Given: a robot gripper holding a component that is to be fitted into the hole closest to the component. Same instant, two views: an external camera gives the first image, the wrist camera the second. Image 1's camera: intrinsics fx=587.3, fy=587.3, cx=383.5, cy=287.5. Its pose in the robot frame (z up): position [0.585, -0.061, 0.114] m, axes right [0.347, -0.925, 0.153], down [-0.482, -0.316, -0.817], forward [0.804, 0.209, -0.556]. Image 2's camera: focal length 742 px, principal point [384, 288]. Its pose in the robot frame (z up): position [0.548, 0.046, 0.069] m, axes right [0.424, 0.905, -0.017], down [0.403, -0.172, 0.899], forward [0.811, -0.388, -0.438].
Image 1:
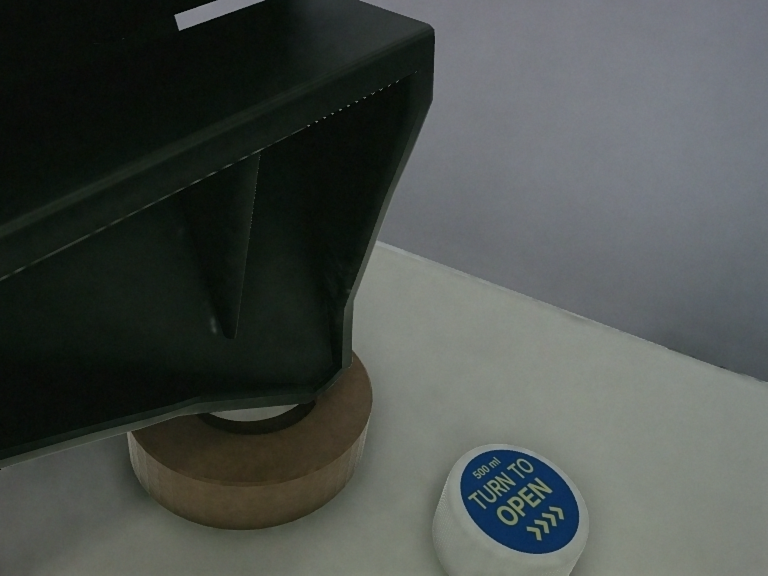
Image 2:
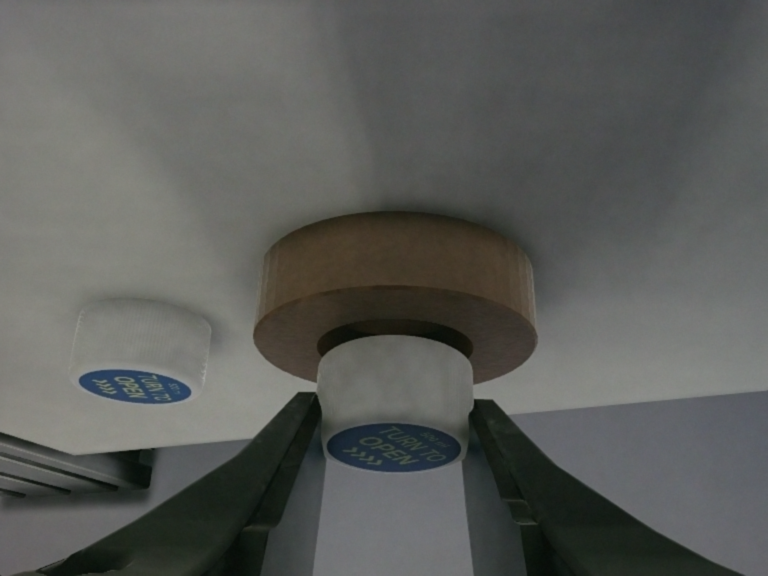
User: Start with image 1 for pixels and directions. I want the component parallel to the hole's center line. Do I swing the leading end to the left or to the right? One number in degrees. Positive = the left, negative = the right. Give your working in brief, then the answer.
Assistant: Leading end at [253, 368]
10 mm back along its center line: [250, 336]
If it were straight, that would be at [255, 334]
The difference has a component of 4.5 px to the left
At about 4.68 px/mm, that's 4.5 / 4.68 = 1.0 mm
Its rear end leans asin(1.0 / 10) = 6° that way, so its leading end points to the right
Final answer: 6
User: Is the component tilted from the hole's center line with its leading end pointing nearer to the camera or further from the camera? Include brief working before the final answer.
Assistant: If it were straight, the component would be seen about 47° from end-on
It's seen about 43° from end-on
Its rear end leans 47 - 43 = 4° nearer to the camera, so its leading end points further from the camera
Final answer: further
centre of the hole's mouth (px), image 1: [254, 383]
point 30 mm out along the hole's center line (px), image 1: [258, 276]
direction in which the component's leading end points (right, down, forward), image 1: [-0.07, 0.77, 0.63]
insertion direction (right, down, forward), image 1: [-0.15, 0.82, 0.56]
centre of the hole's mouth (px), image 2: [394, 350]
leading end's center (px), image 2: [395, 372]
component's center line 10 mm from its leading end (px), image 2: [394, 419]
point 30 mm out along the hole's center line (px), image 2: [393, 504]
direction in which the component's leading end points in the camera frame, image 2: [0.02, -0.84, 0.55]
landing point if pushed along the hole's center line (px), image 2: [395, 349]
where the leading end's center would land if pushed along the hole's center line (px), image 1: [253, 383]
